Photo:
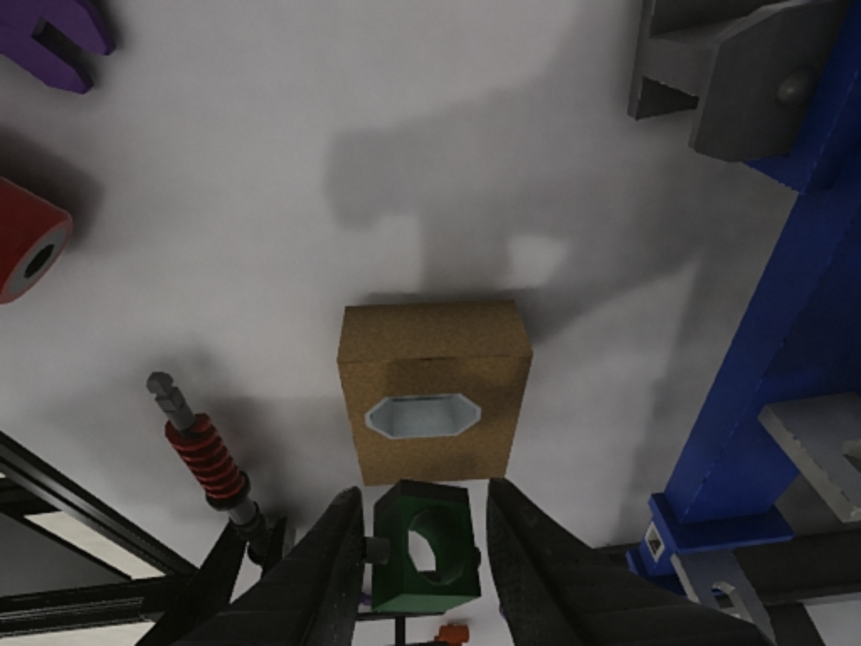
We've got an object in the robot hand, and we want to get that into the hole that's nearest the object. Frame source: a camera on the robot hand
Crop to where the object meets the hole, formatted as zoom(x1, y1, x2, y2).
zoom(290, 350, 580, 640)
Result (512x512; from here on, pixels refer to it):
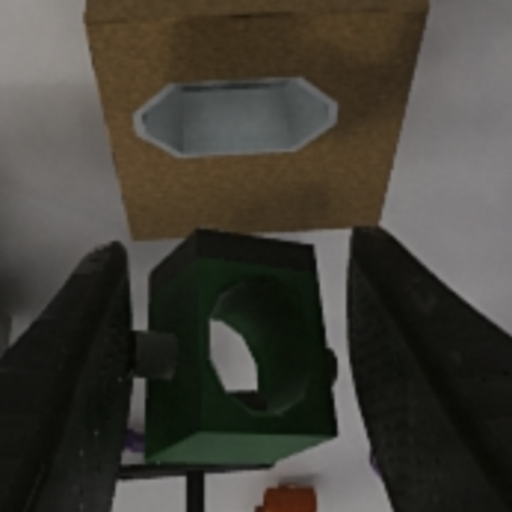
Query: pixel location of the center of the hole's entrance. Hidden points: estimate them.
(236, 119)
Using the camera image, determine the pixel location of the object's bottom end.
(230, 257)
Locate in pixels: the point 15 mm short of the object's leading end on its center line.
(235, 354)
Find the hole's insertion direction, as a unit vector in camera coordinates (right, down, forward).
[-0.06, -0.65, 0.76]
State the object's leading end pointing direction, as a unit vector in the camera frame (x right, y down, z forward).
[-0.07, -0.72, 0.69]
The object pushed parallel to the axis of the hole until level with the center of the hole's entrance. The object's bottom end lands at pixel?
(224, 120)
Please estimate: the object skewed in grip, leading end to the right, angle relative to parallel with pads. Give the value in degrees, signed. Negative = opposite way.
0
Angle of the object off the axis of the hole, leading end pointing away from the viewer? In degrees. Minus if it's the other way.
-5
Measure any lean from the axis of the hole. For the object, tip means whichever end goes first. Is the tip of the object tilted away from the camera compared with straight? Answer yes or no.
no
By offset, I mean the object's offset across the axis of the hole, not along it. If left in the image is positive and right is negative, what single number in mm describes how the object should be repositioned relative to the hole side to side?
-2.4 mm
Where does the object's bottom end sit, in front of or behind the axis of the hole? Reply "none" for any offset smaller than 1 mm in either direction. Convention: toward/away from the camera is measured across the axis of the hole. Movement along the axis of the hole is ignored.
none
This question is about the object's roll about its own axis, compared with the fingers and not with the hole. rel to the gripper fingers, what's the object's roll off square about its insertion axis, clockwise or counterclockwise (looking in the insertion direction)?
clockwise
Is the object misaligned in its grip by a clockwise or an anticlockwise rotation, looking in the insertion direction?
Clockwise
